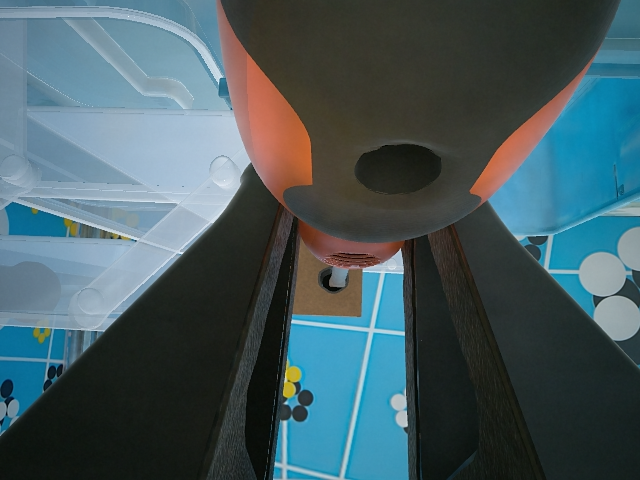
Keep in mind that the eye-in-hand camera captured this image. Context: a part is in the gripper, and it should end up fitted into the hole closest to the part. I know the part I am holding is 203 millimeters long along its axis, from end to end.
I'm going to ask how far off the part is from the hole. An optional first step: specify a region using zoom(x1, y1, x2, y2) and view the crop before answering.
zoom(270, 220, 370, 320)
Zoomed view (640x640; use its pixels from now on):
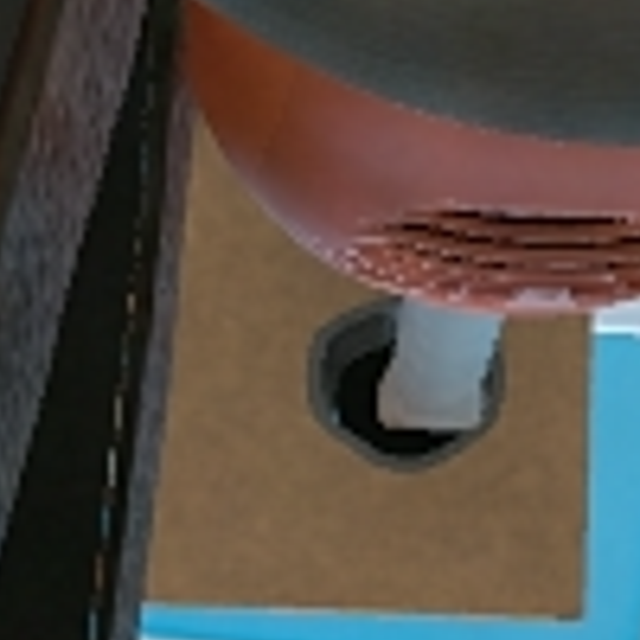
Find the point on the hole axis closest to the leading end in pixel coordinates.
x=405, y=376
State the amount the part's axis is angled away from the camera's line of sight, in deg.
8
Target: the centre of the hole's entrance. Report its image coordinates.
x=405, y=377
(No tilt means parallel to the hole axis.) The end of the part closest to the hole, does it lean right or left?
It leans left.
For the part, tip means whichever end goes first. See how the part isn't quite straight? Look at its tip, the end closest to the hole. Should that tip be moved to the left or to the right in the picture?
Right
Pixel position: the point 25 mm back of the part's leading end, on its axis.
x=438, y=361
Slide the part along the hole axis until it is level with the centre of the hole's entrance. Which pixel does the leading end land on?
x=425, y=423
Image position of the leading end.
x=425, y=423
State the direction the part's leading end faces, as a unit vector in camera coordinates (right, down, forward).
[0.00, 0.21, 0.98]
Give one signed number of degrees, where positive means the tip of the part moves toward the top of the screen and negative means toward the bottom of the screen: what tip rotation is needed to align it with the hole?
5
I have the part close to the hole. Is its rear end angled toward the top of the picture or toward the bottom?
Top
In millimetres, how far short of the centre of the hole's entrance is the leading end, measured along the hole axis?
Can't tell exactly when looking along the axis: probably 0 to 13 mm. A look from the side would help.
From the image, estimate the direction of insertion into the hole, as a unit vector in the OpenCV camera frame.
[0.03, 0.12, 0.99]
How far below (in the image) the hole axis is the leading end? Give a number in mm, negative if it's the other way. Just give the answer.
3
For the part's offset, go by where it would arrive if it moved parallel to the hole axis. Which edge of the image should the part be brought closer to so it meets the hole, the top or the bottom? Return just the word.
top
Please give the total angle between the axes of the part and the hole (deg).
6
